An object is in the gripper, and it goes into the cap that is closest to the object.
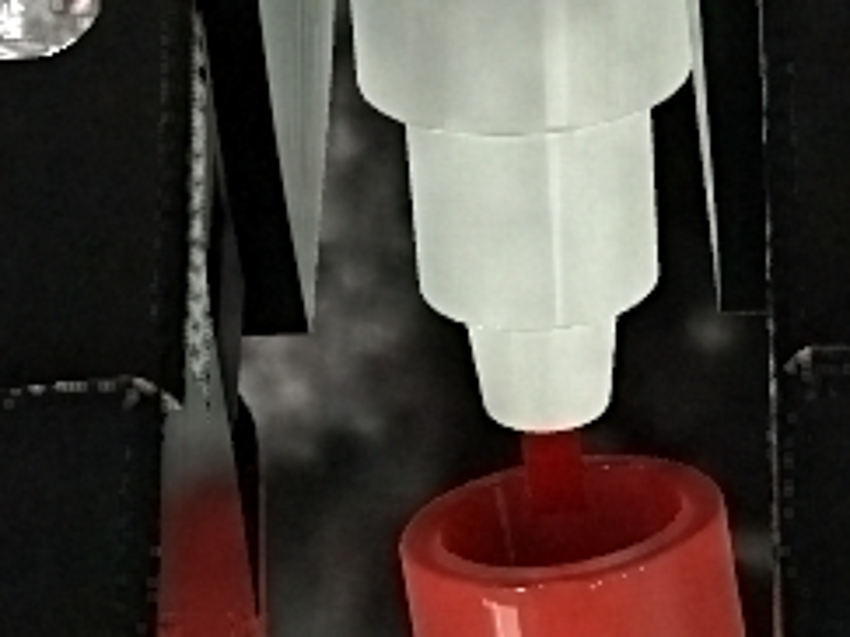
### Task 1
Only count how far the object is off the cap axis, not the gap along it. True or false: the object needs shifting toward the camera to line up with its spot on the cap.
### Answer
False
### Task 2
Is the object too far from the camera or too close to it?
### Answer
Too close to the camera, by 2 mm.
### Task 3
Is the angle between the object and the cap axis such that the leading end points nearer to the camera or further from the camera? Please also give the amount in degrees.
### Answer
further, 7 degrees
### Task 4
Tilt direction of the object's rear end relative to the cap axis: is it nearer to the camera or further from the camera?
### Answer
nearer
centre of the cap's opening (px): [560, 516]
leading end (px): [555, 501]
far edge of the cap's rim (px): [553, 471]
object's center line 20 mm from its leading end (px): [530, 138]
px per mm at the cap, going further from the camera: 7.3
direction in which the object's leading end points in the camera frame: [0.07, 0.97, 0.22]
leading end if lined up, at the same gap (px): [556, 489]
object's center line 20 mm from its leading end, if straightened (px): [495, 126]
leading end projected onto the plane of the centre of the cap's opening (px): [559, 528]
